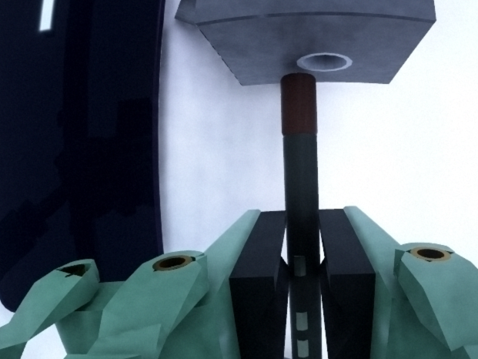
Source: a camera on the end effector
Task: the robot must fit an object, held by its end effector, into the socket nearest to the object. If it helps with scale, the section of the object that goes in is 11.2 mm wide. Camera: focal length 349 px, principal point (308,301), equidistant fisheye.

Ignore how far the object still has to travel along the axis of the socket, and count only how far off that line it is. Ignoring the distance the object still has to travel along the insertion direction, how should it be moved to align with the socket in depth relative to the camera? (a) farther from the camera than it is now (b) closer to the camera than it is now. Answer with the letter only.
b
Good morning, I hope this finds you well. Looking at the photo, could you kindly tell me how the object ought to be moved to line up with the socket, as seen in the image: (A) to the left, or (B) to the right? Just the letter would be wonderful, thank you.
B
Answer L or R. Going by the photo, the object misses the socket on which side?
L
